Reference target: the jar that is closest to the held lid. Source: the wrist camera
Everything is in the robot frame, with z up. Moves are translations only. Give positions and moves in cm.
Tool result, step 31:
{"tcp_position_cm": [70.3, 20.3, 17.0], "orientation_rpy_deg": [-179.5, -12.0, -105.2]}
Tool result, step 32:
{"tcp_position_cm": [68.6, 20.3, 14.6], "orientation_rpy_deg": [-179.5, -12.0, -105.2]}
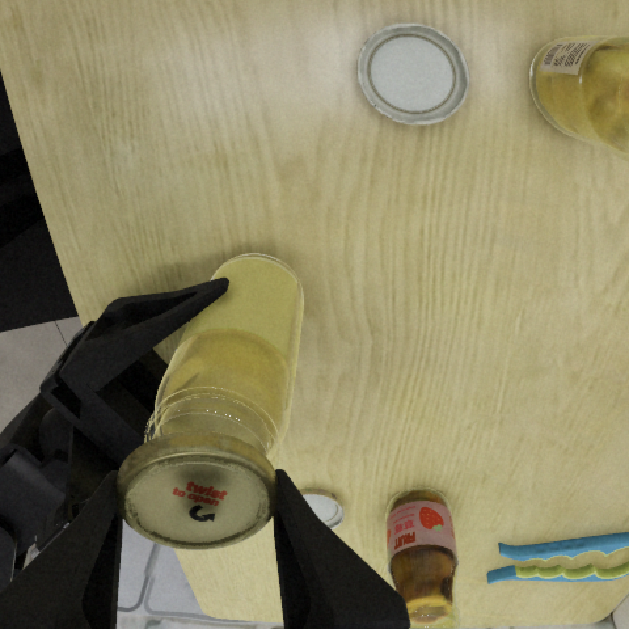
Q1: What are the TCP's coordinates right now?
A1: [68.6, 20.3, 14.6]

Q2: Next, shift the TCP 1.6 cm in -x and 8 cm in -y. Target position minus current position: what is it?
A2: [-1.6, -8.0, 0.0]

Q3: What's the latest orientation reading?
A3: [-179.5, -12.0, -105.2]

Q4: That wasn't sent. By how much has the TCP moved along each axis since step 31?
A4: [-1.7, 0.0, -2.4]
